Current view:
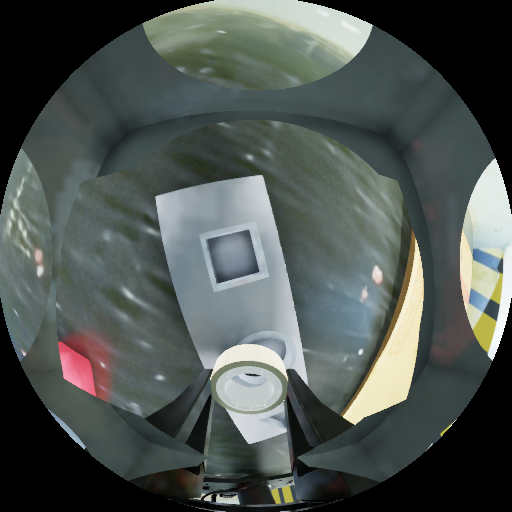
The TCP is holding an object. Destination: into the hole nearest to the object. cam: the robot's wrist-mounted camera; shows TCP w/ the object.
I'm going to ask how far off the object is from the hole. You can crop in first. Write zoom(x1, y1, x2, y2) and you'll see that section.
zoom(140, 240, 320, 420)
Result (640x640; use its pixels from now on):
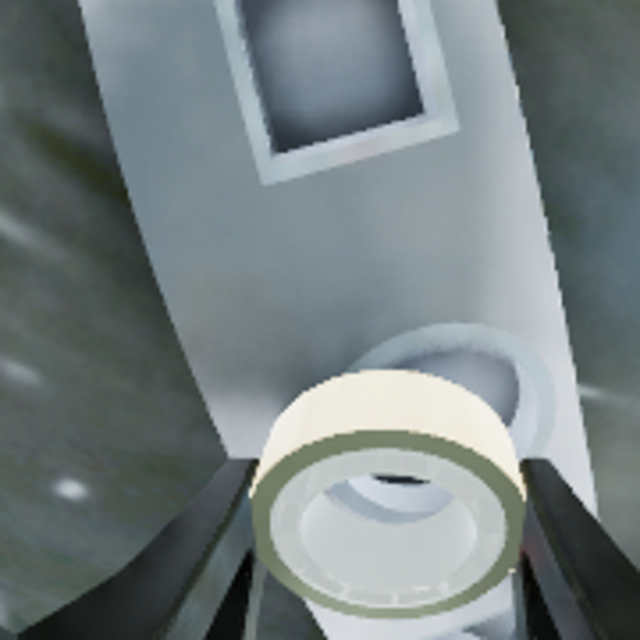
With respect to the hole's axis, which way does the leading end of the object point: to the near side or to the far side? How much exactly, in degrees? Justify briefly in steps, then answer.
Leading end at (389, 472)
10 mm back along its center line: (388, 508)
If it were straight, that would be at (403, 507)
The difference has a component of 3.6 px to the near side
At about 4.54 px/mm, that's 3.6 / 4.54 = 0.8 mm
Its back end leans asin(0.8 / 10) = 5° that way, so its leading end points to the far side
=> far side, 5°
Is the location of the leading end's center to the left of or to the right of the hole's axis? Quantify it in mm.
left, 11.6 mm
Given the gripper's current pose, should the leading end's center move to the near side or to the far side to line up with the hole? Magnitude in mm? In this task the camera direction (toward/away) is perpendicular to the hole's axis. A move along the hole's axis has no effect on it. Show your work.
Leading end at (389, 472), hole at (441, 434)
Gap along the axis ≈ 18.8 mm
Pushed straight in, it lands at (369, 417)
Its miss has a component of 42.9 px to the near side
Scale that way ≈ 3.95 px/mm
Offset = 42.9 / 3.95 = 10.9 mm
=> far side, 10.9 mm
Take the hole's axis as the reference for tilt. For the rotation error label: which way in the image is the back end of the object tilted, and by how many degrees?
Left, 13°
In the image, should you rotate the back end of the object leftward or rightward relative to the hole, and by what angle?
Rightward, 13°
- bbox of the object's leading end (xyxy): [267, 368, 514, 555]
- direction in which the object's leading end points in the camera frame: [-0.01, 0.01, 1.00]
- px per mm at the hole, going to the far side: 3.7
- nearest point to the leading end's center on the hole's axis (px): (470, 486)
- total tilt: 13°
